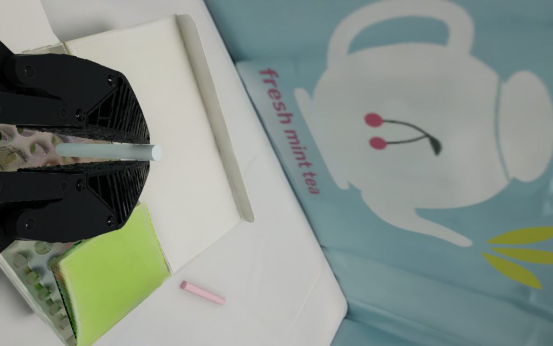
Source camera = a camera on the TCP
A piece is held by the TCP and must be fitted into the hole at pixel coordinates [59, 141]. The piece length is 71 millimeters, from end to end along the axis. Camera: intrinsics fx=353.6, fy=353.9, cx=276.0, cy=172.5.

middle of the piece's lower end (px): (60, 149)
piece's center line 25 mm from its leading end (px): (92, 150)
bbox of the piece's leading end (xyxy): [54, 143, 66, 156]
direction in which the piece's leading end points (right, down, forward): [-0.94, -0.05, 0.34]
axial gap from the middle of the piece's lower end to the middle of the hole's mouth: 3.7 mm
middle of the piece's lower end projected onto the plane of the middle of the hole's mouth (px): (58, 149)

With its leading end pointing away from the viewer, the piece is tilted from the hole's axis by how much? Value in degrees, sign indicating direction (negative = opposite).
-18

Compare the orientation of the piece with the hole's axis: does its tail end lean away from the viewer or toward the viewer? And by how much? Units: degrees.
18° away

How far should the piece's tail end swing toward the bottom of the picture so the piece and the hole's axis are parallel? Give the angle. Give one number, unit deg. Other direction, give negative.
7

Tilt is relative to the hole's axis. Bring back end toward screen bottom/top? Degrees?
Toward screen bottom, 7°
